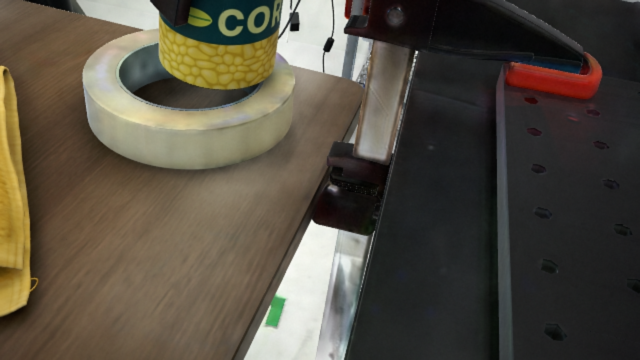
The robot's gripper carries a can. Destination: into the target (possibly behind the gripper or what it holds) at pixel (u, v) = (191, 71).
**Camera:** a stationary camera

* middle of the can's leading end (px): (217, 57)
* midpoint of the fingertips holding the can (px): (223, 9)
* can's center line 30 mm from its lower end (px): (220, 8)
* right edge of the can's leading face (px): (274, 61)
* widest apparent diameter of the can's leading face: 116 px
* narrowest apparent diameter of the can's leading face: 61 px
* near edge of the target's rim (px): (190, 109)
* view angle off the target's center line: 61°
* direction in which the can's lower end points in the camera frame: [-0.16, 0.74, 0.65]
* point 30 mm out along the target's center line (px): (190, 20)
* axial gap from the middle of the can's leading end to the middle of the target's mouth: 4.8 mm
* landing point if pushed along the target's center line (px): (217, 65)

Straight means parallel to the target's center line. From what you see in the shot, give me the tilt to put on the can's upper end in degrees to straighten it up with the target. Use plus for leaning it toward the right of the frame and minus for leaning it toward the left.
-2°

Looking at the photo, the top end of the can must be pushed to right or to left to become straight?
left

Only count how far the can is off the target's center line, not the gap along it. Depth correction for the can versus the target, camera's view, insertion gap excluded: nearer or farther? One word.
nearer

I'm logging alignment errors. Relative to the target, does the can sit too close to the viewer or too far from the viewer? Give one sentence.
It sits too far from the viewer.

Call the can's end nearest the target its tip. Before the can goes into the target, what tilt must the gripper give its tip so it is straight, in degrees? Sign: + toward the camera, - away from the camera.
+4°

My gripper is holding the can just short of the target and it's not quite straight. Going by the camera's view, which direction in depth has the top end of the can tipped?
Toward the camera

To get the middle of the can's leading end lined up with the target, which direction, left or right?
left
